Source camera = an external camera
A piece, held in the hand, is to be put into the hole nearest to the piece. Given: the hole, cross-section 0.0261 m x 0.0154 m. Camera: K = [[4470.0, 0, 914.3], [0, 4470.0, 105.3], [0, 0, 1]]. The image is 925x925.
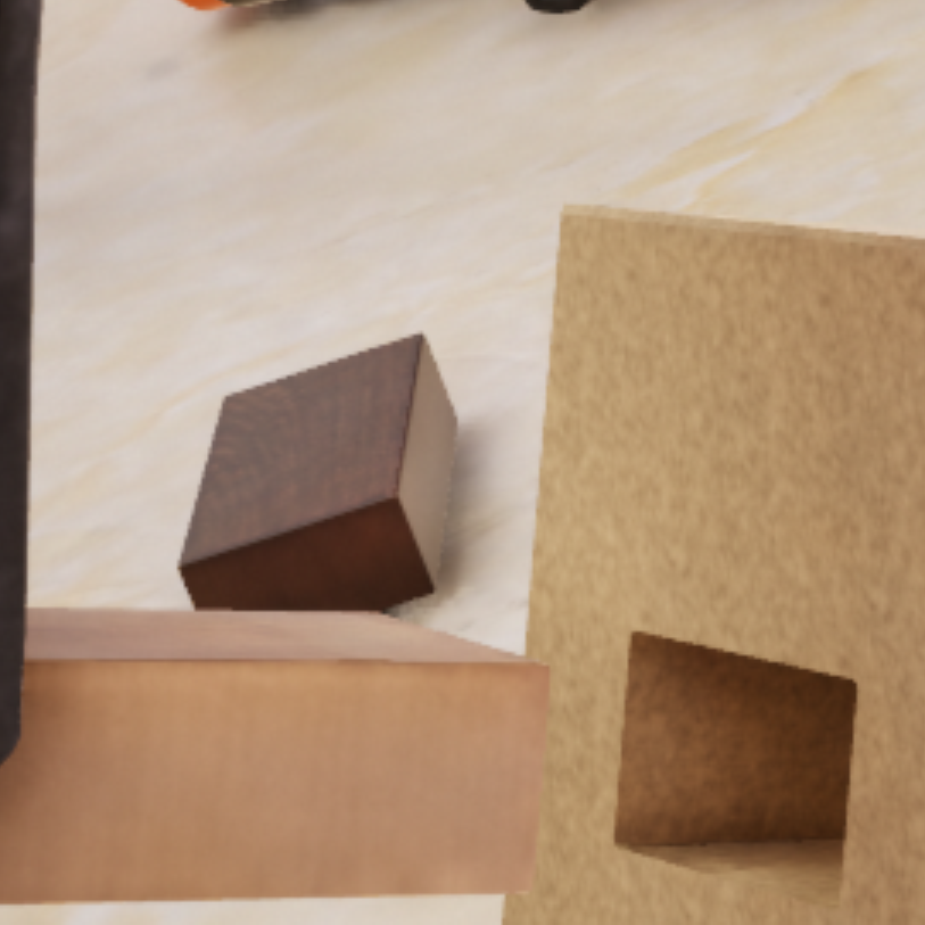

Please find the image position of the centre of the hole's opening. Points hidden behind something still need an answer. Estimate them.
(731, 766)
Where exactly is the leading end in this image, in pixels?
(456, 748)
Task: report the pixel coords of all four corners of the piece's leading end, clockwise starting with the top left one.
(382, 611), (555, 663), (536, 895), (364, 827)
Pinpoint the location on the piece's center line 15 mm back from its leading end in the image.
(245, 748)
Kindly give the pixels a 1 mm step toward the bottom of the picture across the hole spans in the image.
14.7
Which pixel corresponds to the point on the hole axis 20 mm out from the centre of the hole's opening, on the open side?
(487, 771)
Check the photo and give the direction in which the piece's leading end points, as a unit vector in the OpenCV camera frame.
[0.84, 0.07, 0.53]
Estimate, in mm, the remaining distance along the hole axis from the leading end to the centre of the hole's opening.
22 mm
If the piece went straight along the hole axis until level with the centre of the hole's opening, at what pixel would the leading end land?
(732, 743)
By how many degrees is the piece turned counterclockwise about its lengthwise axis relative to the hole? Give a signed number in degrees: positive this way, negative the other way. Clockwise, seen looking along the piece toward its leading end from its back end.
0
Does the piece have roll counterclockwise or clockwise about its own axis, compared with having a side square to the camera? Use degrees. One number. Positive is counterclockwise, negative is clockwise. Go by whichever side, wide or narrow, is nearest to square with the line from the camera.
-9
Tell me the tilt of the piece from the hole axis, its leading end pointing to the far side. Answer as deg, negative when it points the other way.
-7
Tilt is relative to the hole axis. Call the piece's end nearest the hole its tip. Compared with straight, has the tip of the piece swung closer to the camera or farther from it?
closer
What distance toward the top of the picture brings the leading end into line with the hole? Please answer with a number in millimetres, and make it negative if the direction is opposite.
-2
